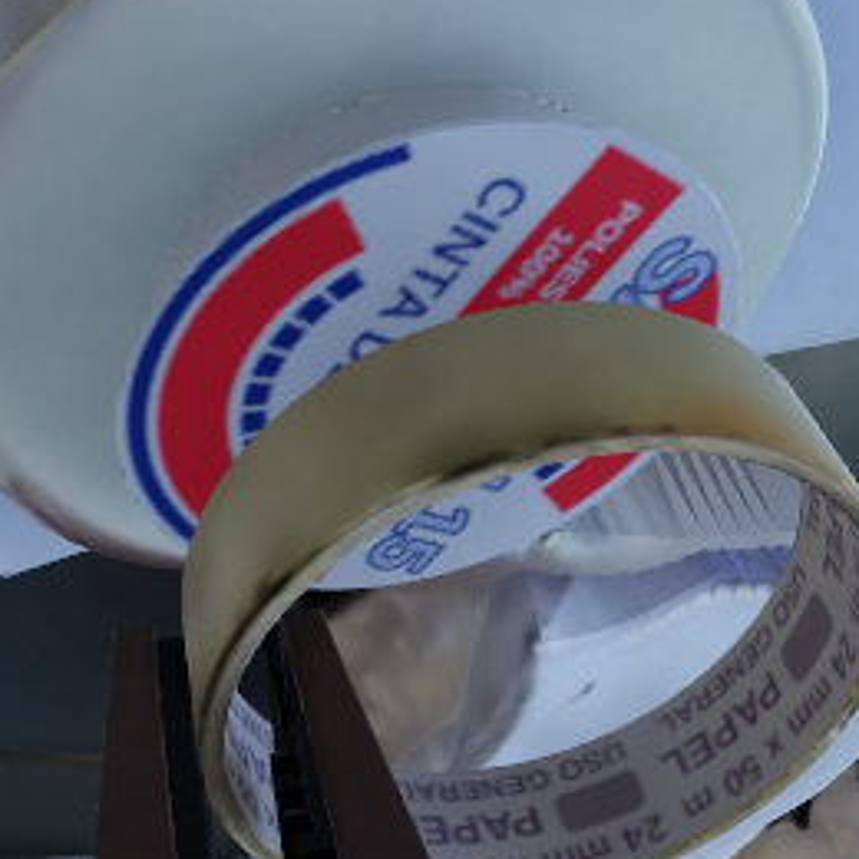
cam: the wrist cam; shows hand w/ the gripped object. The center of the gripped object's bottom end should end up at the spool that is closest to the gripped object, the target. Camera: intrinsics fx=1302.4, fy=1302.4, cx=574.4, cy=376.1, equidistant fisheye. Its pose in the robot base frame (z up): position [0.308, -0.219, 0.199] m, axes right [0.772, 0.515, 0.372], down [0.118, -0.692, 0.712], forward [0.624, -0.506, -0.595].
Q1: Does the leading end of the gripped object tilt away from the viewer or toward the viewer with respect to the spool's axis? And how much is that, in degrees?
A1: Away, 13°

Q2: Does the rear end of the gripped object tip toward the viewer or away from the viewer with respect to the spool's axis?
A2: Toward

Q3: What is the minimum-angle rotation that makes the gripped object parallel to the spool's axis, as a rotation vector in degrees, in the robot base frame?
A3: [8, 11, 0]

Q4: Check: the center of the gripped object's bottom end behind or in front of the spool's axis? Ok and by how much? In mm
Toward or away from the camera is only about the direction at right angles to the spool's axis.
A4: Behind, 12.4 mm

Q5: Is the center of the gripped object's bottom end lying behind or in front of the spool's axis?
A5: Behind

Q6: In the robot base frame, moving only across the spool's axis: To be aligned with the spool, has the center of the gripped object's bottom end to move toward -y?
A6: No

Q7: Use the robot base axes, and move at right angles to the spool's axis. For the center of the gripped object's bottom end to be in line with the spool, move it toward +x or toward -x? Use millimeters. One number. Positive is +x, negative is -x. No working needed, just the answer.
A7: -7.7

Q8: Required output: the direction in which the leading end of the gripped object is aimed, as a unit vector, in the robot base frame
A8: [0.18, -0.13, -0.97]

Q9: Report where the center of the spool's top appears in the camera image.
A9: (446, 395)

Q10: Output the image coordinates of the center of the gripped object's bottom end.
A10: (516, 580)

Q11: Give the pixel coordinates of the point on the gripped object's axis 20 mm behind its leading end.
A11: (563, 706)

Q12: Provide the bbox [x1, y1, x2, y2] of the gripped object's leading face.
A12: [181, 298, 819, 783]

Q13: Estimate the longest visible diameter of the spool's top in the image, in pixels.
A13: 660 px

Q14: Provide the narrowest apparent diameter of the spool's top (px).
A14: 427 px

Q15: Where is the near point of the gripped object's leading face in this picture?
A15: (411, 330)

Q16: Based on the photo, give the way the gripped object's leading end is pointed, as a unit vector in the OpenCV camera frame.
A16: [-0.29, -0.58, 0.76]

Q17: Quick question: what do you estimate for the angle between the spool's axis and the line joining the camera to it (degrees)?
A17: 52°

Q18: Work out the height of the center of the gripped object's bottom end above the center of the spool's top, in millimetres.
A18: 20.5 mm

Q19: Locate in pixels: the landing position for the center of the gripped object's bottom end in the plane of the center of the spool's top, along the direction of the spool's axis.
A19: (461, 453)
